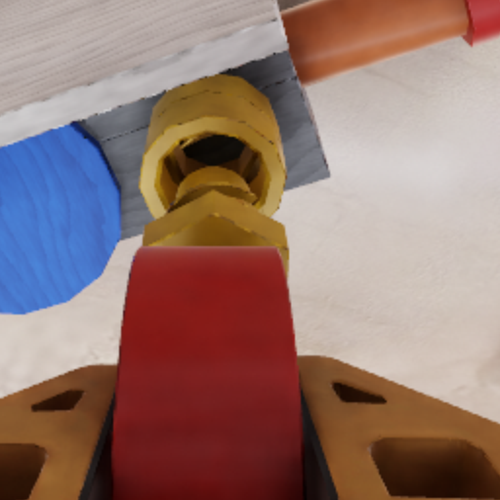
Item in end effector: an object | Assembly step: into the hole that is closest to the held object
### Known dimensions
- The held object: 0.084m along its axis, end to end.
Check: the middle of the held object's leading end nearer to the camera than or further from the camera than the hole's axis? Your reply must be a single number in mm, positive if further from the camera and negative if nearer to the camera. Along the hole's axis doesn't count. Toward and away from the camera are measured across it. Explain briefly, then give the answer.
Leading end at [213, 194], hole at [212, 182]
Gap along the axis ≈ 0.2 mm
Pushed straight in, it lands at [213, 194]
Its miss has a component of 12.0 px further from the camera
Scale that way ≈ 4.25 px/mm
Offset = 12.0 / 4.25 = 2.8 mm
=> 2.8
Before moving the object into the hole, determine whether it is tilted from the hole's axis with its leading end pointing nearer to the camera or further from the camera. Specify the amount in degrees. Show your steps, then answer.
Leading end at [213, 194]
50 mm back along its center line: [216, 382]
If it were straight, that would be at [210, 388]
The difference has a component of 6.5 px nearer to the camera
At about 5.4 px/mm, that's 6.5 / 5.4 = 1.2 mm
Its tail end leans asin(1.2 / 50) = 1° that way, so its leading end points further from the camera
=> 1° further
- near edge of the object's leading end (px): [214, 163]
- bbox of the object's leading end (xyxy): [177, 163, 249, 225]
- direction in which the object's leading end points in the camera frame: [0.02, -0.39, 0.92]
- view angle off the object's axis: 31°
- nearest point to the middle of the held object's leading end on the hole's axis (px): [212, 182]
